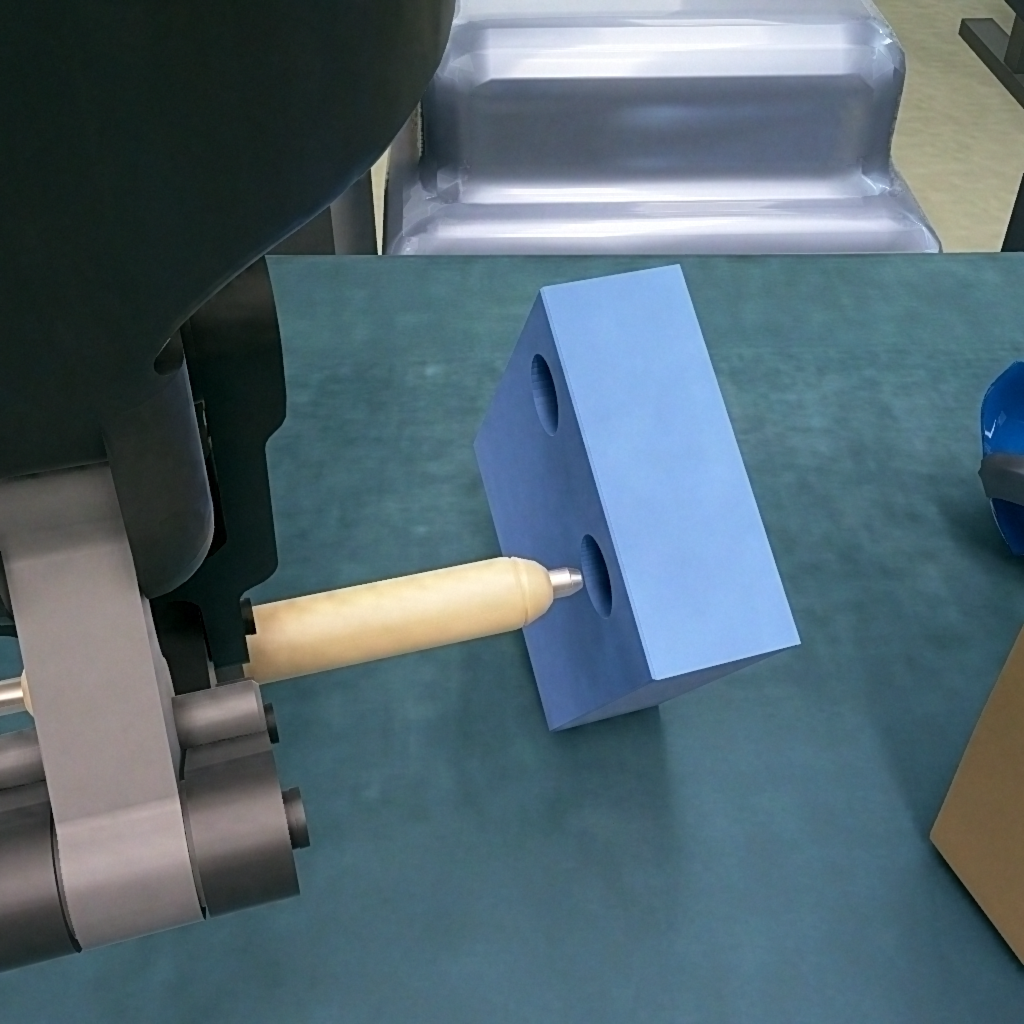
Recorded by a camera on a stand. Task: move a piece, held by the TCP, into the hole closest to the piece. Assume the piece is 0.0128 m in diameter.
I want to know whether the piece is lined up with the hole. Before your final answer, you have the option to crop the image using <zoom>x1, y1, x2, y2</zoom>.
<zoom>290, 300, 700, 710</zoom>
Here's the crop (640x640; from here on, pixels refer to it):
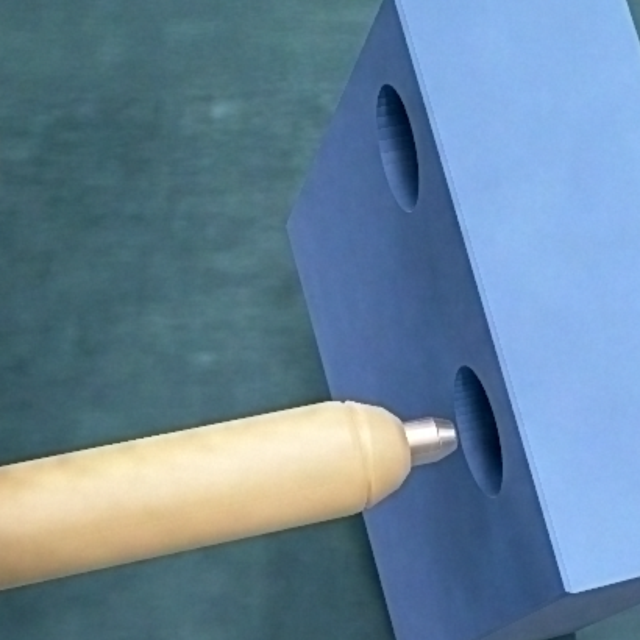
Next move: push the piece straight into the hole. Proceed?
Yes. It's lined up and straight, so slide it straight in.
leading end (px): [454, 434]
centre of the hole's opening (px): [477, 431]
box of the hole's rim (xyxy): [454, 365, 502, 497]
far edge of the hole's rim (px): [459, 435]
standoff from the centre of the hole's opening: 2.9 mm
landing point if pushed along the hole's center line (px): [478, 429]
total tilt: 1°
